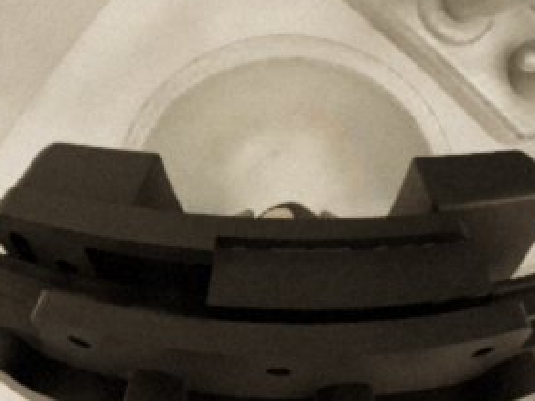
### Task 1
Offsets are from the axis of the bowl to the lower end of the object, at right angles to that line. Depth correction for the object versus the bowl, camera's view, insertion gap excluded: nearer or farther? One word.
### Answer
nearer
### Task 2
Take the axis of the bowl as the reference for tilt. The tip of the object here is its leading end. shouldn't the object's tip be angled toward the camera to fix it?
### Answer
no
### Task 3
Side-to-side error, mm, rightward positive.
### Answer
1.6 mm
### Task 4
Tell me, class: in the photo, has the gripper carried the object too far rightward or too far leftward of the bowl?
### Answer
It has carried it too far rightward.
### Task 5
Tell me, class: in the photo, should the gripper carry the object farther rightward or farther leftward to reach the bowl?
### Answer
It should carry it farther leftward.
